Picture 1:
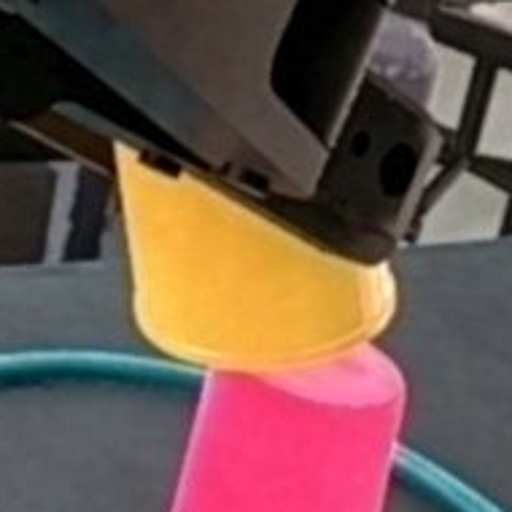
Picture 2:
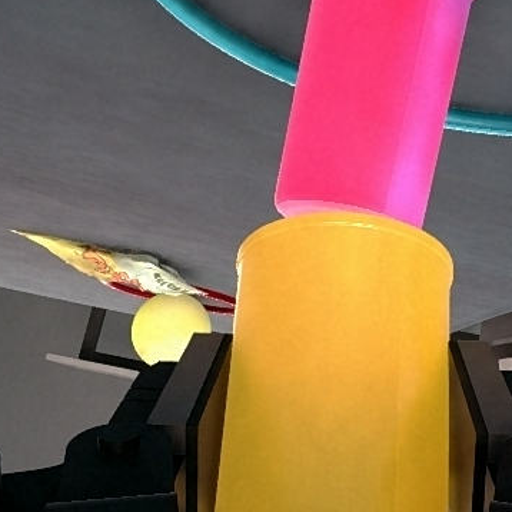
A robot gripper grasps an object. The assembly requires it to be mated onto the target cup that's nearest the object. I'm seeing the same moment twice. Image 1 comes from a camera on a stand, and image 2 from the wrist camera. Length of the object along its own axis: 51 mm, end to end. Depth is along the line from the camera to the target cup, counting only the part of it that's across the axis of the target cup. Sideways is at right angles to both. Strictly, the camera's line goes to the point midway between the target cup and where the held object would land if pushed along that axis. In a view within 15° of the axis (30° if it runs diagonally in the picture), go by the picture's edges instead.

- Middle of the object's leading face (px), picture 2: (345,266)
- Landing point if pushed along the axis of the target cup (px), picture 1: (248,358)
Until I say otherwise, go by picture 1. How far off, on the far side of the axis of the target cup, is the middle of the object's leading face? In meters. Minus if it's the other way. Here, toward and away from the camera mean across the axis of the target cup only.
-0.0080
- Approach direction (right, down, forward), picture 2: [0.19, -0.94, 0.28]
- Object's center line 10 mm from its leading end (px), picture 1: (253,240)
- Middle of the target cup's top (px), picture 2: (345,225)
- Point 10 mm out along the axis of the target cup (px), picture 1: (325,295)
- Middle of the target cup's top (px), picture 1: (311,353)
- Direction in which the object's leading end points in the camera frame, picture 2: [0.04, -0.83, 0.55]
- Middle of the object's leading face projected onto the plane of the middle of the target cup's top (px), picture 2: (356,212)
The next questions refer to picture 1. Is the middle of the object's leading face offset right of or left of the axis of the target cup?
Left
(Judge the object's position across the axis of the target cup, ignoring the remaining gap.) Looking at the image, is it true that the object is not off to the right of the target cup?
Yes
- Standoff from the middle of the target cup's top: 0.0097 m
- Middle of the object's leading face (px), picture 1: (261,300)
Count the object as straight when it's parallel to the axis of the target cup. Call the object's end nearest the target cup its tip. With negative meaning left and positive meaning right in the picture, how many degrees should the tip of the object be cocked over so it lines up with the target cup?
-17°
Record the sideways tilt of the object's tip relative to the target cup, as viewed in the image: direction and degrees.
Right, 17°
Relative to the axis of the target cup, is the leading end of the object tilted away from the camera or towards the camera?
Away
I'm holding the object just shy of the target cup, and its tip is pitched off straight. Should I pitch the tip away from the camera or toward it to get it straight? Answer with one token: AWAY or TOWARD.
TOWARD
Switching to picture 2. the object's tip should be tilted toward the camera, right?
yes
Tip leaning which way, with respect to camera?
Away from the camera.
